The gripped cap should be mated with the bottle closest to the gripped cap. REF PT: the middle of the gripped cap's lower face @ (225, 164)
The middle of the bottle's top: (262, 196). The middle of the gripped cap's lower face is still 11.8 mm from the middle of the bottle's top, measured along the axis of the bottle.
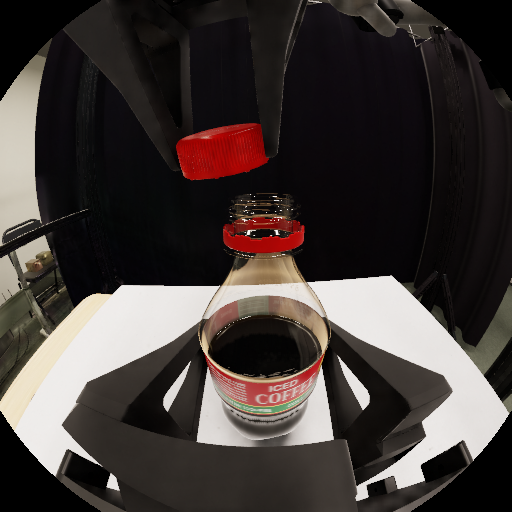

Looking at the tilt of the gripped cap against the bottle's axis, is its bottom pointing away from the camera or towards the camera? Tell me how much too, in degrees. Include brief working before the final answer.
Bottom at (225, 164)
10 mm back along its center line: (220, 137)
If it were straight, that would be at (224, 136)
The difference has a component of 1.7 px towards the camera
At about 0.57 px/mm, that's 1.7 / 0.57 = 3.0 mm
Its top leans asin(3.0 / 10) = 17° that way, so its bottom points away from the camera
Answer: away, 17°

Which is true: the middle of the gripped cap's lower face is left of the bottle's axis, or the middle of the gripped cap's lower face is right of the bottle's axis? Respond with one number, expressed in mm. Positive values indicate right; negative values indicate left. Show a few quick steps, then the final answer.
Bottom at (225, 164), bottle at (262, 196)
Gap along the axis ≈ 11.8 mm
Pushed straight on, it lands at (227, 197)
Its miss has a component of 35.3 px left
Scale that way ≈ 2.83 px/mm
Offset = 35.3 / 2.83 = 12.5 mm
Answer: -12.5

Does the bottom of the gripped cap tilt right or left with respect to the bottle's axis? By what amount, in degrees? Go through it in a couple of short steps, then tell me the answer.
Bottom at (225, 164)
10 mm back along its center line: (220, 137)
If it were straight, that would be at (224, 136)
The difference has a component of 3.4 px left
At about 2.98 px/mm, that's 3.4 / 2.98 = 1.1 mm
Its top leans asin(1.1 / 10) = 6° that way, so its bottom points right
Answer: right, 6°

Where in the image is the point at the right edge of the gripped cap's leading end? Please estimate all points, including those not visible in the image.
(268, 158)

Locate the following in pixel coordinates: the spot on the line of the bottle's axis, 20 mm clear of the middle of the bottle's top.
(261, 140)

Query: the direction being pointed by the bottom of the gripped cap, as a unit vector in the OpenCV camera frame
[0.13, 0.74, 0.66]
